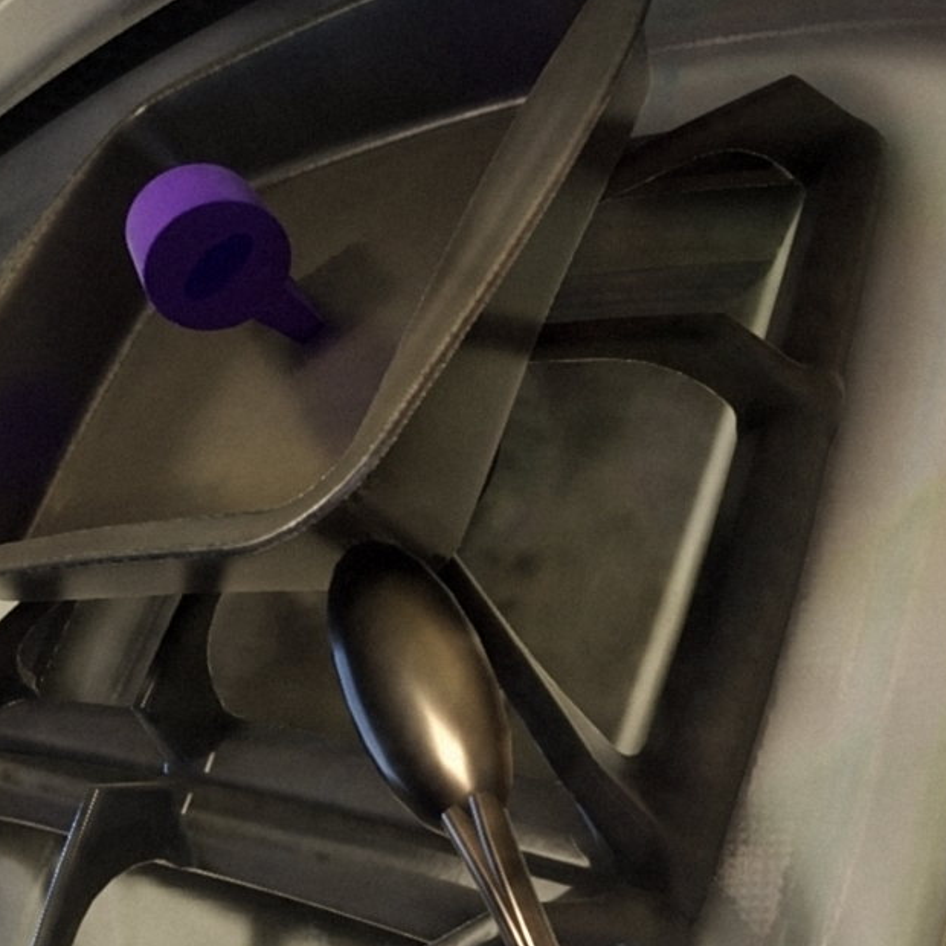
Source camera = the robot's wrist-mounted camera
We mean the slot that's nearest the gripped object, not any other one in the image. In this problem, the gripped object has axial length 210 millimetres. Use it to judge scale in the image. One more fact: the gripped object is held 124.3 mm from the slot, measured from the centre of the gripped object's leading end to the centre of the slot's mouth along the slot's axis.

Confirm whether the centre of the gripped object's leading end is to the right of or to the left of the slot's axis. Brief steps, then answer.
Leading end at (349, 549), slot at (218, 267)
Gap along the axis ≈ 124.3 mm
Pushed straight in, it lands at (206, 273)
Its miss has a component of 13.1 px to the left
Scale that way ≈ 4.09 px/mm
Offset = 13.1 / 4.09 = 3.2 mm
=> left
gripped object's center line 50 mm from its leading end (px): (462, 781)
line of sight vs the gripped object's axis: 41 deg
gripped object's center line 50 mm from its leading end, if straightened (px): (464, 782)
